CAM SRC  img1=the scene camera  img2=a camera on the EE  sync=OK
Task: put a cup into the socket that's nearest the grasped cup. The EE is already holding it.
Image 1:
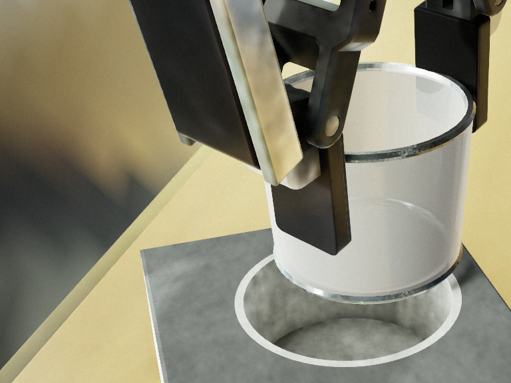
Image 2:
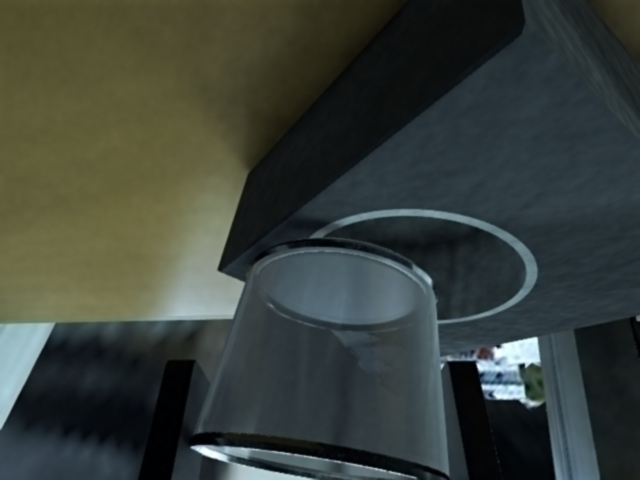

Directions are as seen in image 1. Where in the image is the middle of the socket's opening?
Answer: (346, 295)
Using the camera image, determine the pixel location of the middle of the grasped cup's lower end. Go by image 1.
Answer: (367, 254)
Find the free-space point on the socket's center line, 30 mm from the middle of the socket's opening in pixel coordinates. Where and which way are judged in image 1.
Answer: (343, 206)
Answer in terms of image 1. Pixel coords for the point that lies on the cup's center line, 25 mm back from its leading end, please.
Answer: (365, 184)
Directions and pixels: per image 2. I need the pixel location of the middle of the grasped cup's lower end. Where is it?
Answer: (340, 284)
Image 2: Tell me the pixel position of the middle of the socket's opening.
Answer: (410, 278)
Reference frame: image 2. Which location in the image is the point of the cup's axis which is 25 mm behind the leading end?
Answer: (330, 364)
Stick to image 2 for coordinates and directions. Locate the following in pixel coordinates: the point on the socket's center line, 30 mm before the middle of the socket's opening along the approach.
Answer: (405, 383)
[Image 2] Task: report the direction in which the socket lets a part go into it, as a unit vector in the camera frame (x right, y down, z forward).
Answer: [0.15, -0.83, 0.53]
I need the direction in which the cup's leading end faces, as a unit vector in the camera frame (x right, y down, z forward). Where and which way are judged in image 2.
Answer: [0.14, -0.83, 0.54]
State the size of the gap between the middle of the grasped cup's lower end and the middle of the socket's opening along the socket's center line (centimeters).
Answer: 0.09
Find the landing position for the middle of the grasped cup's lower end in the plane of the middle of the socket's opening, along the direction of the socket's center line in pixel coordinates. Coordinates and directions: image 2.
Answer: (341, 282)
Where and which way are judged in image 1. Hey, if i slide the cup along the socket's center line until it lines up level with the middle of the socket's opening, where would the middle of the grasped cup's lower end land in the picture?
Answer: (367, 256)
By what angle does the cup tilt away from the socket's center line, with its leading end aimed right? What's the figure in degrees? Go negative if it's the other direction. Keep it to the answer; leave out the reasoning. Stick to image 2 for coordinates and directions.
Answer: 0
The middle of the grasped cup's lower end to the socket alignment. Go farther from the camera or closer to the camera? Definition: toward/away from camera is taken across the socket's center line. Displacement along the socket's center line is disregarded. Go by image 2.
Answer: Closer
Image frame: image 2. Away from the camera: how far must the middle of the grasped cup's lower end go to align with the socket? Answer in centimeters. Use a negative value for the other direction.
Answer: -0.68
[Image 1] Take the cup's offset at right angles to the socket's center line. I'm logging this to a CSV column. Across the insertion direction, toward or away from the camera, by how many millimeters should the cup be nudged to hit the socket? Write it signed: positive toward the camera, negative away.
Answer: 20.4
